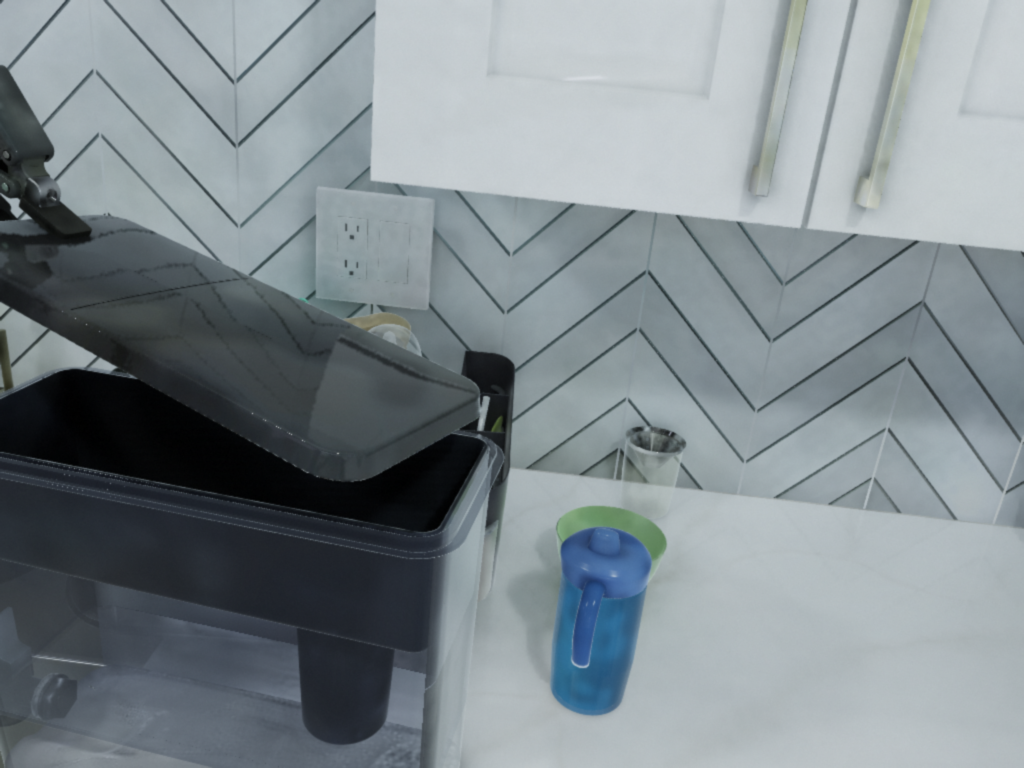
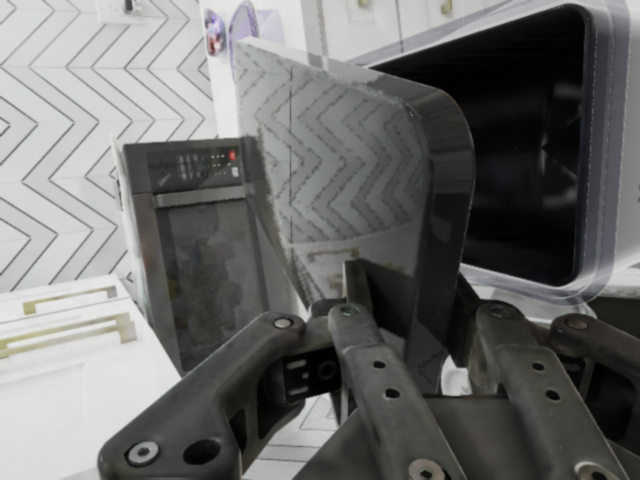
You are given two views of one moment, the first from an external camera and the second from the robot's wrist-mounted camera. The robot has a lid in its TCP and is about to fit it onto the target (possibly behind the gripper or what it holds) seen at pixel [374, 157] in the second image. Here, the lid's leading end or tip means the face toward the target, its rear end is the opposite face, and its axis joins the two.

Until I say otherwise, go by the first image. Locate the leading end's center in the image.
[201, 329]
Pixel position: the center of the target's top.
[223, 438]
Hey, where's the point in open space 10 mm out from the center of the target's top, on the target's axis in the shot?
[222, 422]
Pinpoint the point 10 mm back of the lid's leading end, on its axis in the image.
[204, 312]
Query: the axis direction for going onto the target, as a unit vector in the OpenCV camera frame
[-0.09, 0.93, 0.37]
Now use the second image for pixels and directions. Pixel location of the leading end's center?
[302, 173]
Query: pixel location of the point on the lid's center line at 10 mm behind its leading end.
[285, 174]
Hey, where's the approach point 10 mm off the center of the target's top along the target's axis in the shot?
[361, 158]
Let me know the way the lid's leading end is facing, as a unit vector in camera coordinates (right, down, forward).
[0.94, -0.14, 0.30]
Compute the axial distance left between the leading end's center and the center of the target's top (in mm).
60.9
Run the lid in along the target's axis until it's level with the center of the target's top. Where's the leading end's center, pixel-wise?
[386, 164]
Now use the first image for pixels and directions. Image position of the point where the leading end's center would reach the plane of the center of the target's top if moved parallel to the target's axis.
[206, 431]
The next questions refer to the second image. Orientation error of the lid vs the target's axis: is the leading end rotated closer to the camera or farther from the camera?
Closer
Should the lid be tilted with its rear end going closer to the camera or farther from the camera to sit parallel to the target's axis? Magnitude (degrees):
10° closer
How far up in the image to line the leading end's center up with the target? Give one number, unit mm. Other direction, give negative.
+5.3
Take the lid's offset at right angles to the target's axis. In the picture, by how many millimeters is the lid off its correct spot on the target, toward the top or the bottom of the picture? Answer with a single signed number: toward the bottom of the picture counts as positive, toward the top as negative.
+5.3 mm
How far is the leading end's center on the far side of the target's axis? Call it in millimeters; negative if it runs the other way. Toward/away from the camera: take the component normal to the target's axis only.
-12.8
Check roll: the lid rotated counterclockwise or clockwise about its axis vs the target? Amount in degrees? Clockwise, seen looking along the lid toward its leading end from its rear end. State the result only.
16° clockwise
